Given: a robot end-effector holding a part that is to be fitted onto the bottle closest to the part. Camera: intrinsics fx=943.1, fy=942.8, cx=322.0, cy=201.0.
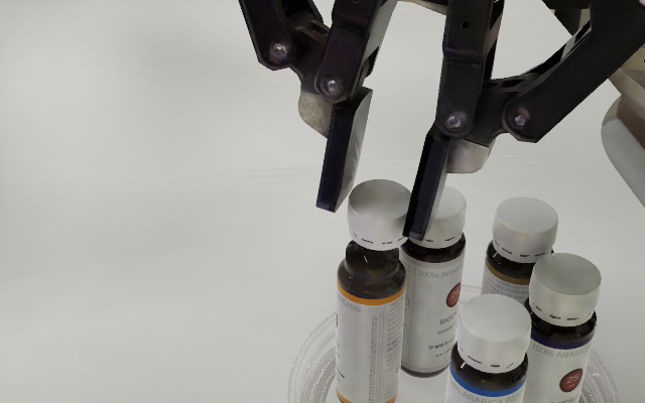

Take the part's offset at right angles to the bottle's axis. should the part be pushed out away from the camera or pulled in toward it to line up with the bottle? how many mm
pulled in toward the camera, 1 mm
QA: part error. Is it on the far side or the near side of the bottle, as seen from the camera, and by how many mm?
Far side, 1 mm
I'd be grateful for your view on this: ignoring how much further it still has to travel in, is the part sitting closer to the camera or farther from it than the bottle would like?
farther
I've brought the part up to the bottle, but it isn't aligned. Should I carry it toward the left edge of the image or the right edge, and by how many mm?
The left edge, 2 mm
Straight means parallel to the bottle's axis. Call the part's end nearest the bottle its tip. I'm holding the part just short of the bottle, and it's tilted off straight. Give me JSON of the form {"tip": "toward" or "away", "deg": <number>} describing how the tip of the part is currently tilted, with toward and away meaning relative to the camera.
{"tip": "away", "deg": 4}
